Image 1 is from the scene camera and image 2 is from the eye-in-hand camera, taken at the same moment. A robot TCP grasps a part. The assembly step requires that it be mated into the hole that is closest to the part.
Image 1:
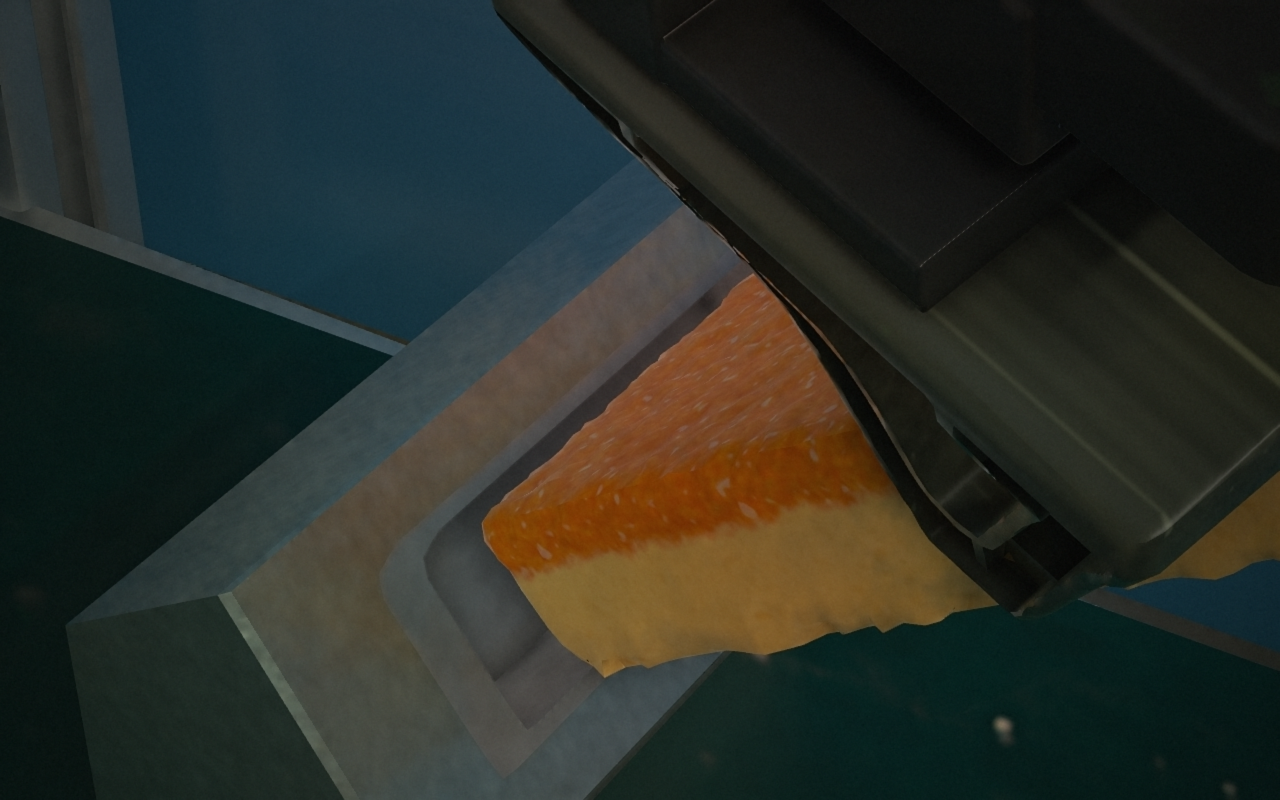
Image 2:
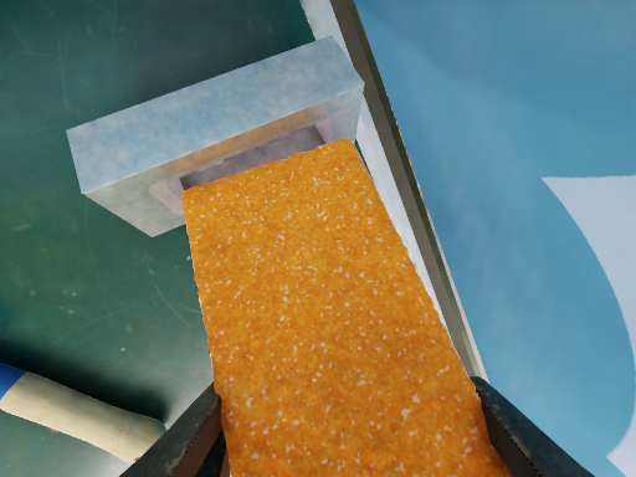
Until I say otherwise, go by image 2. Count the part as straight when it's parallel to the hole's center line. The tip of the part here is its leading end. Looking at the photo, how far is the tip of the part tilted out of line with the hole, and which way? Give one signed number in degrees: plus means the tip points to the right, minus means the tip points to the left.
6.4°
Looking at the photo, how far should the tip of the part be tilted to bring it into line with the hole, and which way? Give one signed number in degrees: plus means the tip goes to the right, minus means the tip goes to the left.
-6.4°
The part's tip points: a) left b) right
b
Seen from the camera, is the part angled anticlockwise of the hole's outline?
Yes
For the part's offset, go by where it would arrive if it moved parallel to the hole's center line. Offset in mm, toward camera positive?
2.2 mm
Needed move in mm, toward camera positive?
-2.2 mm
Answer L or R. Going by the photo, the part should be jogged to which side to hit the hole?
L
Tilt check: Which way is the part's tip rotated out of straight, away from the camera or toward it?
The tip is rotated 5.1° away from the camera.
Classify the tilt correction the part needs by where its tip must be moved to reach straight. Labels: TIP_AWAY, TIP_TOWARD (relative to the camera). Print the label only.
TIP_TOWARD
